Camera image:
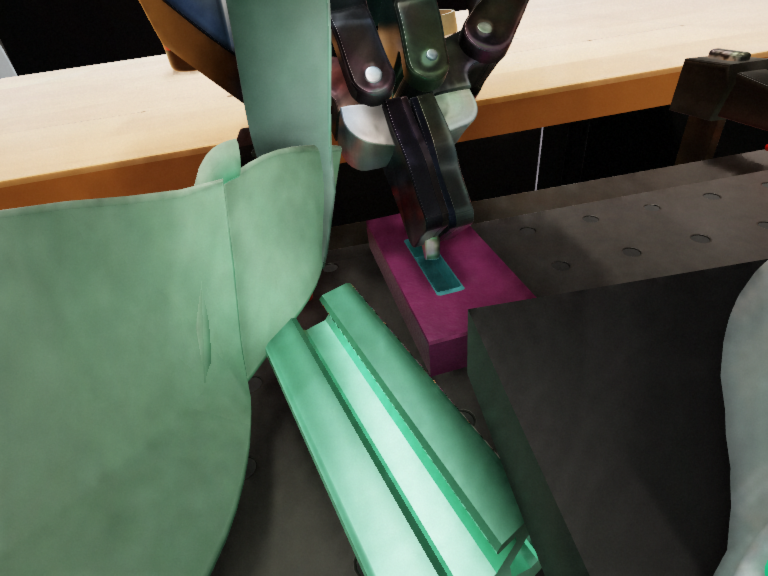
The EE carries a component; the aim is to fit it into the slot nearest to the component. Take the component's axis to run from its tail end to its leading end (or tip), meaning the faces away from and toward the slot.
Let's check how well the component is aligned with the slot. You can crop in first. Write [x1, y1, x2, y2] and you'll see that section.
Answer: [370, 200, 490, 320]
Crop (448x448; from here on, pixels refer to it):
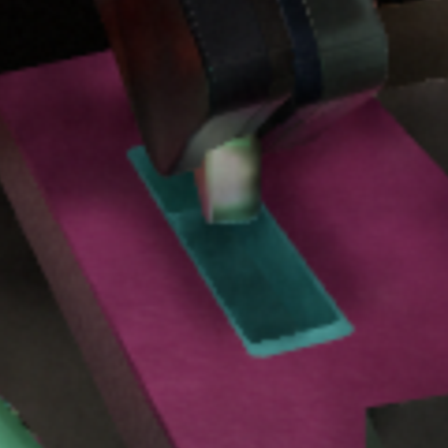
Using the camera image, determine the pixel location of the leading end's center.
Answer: (213, 149)
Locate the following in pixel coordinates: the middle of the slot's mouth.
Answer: (229, 233)
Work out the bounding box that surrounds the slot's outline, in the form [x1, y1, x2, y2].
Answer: [134, 140, 342, 345]
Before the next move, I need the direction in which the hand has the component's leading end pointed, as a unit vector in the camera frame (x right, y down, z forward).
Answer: [0.07, 0.77, 0.63]
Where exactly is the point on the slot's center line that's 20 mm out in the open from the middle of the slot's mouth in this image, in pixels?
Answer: (218, 15)
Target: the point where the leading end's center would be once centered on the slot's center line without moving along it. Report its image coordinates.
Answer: (227, 189)
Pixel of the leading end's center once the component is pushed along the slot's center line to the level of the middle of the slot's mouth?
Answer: (215, 192)
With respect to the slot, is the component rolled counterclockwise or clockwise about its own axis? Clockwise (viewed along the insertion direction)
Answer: Clockwise
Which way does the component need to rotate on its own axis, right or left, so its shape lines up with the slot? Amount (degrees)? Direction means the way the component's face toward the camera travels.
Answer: Right, 12 degrees
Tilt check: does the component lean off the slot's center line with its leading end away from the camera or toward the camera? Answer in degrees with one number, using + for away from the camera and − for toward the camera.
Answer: +3
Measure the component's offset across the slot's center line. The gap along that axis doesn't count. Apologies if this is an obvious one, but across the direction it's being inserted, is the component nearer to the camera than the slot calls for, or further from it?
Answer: further
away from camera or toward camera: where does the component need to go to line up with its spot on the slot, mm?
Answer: toward camera, 6.6 mm
